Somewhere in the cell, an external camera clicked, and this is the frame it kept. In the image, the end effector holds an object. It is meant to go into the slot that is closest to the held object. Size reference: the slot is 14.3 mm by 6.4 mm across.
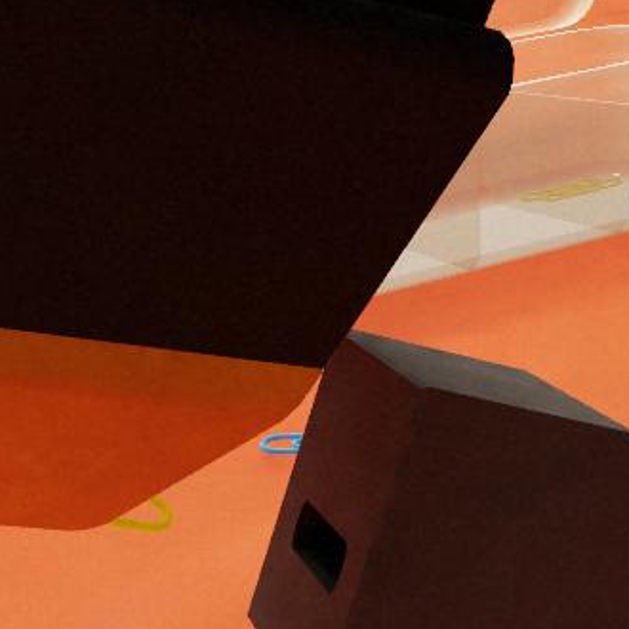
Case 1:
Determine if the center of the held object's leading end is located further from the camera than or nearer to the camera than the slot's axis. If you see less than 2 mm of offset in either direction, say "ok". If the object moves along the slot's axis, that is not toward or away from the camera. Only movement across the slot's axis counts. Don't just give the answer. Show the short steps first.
Leading end at [171, 514], slot at [318, 545]
Gap along the axis ≈ 15.7 mm
Pushed straight in, it lands at [289, 535]
Its miss has a component of 29.4 px further from the camera
Scale that way ≈ 3.61 px/mm
Offset = 29.4 / 3.61 = 8.1 mm
=> Further
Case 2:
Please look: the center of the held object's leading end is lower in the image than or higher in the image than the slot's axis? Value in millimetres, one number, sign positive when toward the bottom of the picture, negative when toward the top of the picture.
-0.5
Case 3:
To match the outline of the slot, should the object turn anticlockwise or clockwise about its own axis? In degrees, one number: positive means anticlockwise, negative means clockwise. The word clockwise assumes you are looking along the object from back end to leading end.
10
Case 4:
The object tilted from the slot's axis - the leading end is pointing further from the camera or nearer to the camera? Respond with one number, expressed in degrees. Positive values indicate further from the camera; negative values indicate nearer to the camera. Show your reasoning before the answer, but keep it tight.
If it were straight, the object would be seen about 70° from end-on
It's seen about 67° from end-on
Its back end leans 70 - 67 = 3° nearer to the camera, so its leading end points further from the camera
=> 3
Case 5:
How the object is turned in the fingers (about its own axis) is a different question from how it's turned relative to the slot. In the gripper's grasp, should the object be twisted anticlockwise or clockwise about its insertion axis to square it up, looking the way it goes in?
Anticlockwise
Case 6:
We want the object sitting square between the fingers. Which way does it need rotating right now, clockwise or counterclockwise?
It needs rotating counterclockwise, by 10°.
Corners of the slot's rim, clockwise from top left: [304, 496], [349, 546], [332, 598], [289, 544]
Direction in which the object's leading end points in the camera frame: [0.91, 0.22, 0.34]
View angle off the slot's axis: 64°
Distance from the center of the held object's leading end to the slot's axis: 8.2 mm
